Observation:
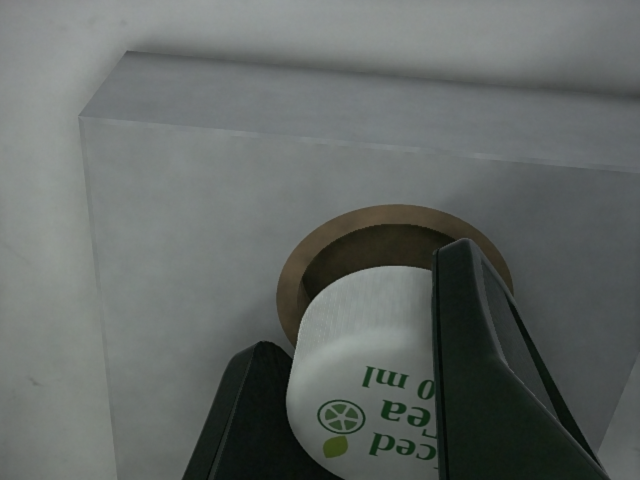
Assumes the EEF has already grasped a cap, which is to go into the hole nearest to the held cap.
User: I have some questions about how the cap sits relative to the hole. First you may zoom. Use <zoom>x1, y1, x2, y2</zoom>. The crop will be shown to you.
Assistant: <zoom>210, 100, 590, 480</zoom>
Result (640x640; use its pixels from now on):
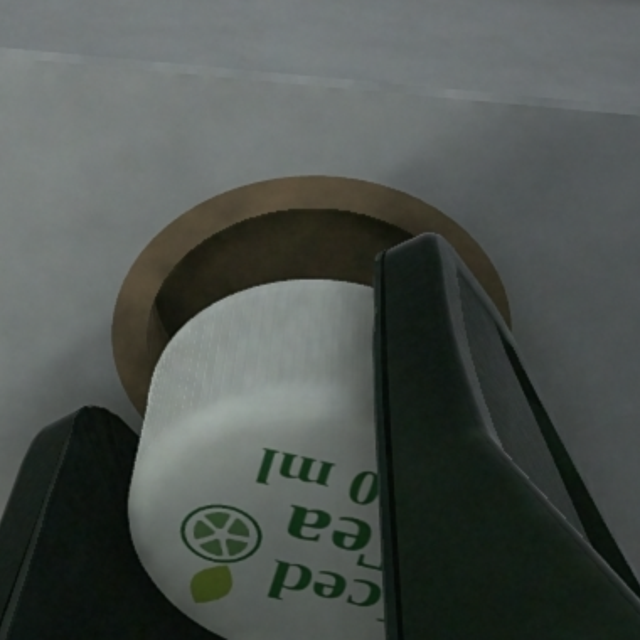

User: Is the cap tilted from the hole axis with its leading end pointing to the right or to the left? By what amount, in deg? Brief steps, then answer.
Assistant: Leading end at [318, 418]
10 mm back along its center line: [313, 497]
If it were straight, that would be at [322, 498]
The difference has a component of 9.1 px to the left
At about 12.06 px/mm, that's 9.1 / 12.06 = 0.8 mm
Its tail end leans asin(0.8 / 10) = 5° that way, so its leading end points to the right
=> Right, 5°

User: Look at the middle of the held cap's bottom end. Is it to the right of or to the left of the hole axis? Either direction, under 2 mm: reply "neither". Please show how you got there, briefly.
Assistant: Leading end at [318, 418], hole at [309, 345]
Gap along the axis ≈ 10.4 mm
Pushed straight in, it lands at [314, 345]
Its miss has a component of 4.8 px to the right
Scale that way ≈ 10.41 px/mm
Offset = 4.8 / 10.41 = 0.5 mm
=> neither

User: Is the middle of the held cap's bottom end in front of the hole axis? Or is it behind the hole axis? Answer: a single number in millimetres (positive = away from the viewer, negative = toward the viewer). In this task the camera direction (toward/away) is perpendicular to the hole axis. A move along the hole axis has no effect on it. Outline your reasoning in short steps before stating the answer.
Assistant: Leading end at [318, 418], hole at [309, 345]
Gap along the axis ≈ 10.4 mm
Pushed straight in, it lands at [314, 345]
Its miss has a component of 0.3 px toward the viewer
Scale that way ≈ 8.13 px/mm
Offset = 0.3 / 8.13 = 0.0 mm
=> 0.0

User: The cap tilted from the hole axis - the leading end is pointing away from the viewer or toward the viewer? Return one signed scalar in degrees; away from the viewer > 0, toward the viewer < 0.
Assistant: 1
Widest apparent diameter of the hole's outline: 328 px
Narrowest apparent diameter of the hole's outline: 256 px
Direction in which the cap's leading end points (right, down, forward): [0.13, -0.54, 0.83]
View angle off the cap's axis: 41°
